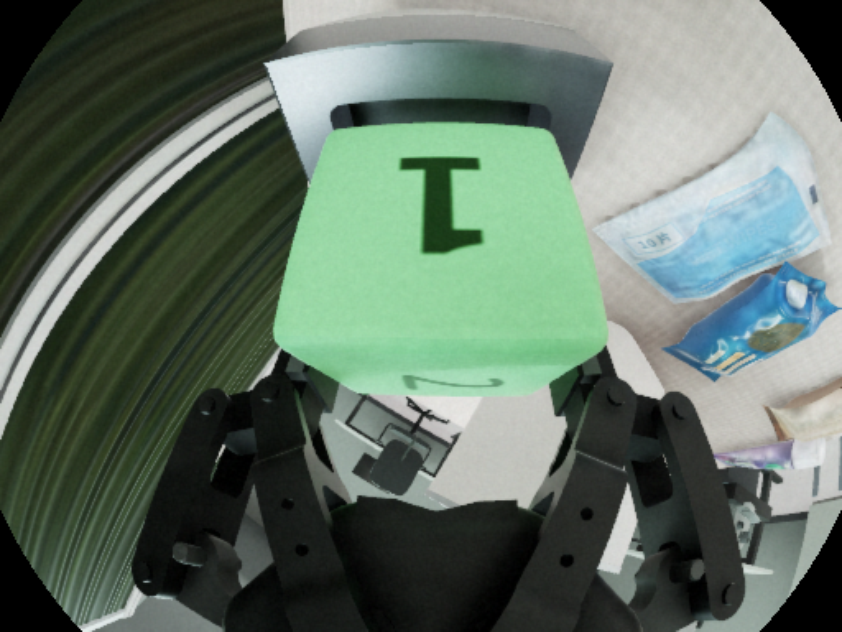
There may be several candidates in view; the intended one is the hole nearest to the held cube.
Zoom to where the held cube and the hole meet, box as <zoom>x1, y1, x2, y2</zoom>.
<zoom>230, 0, 640, 410</zoom>
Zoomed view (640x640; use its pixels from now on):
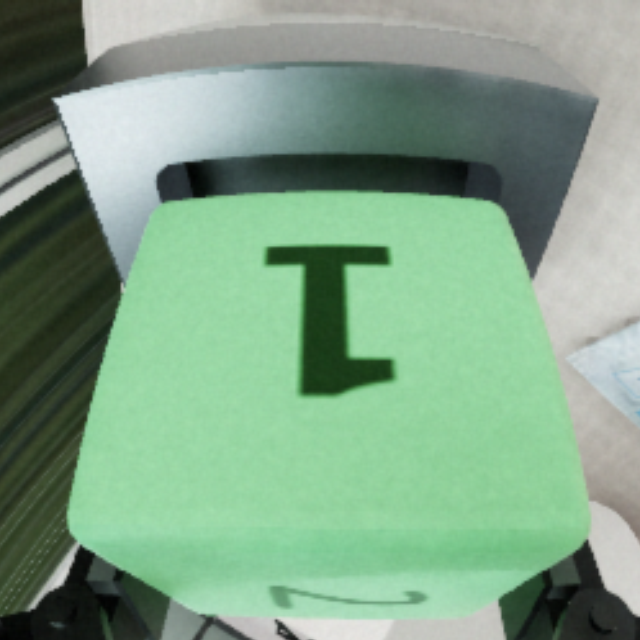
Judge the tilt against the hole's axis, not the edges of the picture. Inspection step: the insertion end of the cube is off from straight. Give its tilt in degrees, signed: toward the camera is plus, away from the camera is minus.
2.4°
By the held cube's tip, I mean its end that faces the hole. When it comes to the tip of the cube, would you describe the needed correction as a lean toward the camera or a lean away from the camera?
Away
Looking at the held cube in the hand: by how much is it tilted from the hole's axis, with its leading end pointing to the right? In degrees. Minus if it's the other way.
1.1
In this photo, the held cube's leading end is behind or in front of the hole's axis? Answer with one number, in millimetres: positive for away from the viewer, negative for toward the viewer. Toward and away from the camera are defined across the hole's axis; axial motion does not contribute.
3.1
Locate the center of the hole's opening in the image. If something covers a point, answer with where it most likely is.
(334, 282)
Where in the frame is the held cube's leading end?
(333, 304)
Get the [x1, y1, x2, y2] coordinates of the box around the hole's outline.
[151, 166, 515, 373]
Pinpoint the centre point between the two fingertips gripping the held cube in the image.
(334, 473)
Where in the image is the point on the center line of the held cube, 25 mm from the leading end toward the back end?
(334, 387)
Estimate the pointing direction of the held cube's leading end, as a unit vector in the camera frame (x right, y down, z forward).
[0.03, -0.93, 0.37]
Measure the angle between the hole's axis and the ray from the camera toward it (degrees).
41.5 degrees
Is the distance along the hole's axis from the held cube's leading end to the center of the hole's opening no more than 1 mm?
No
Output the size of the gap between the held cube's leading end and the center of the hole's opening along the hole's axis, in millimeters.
5.1 mm
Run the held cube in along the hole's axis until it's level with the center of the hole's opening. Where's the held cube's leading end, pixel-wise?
(332, 291)
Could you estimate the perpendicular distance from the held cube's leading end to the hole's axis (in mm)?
3.2 mm
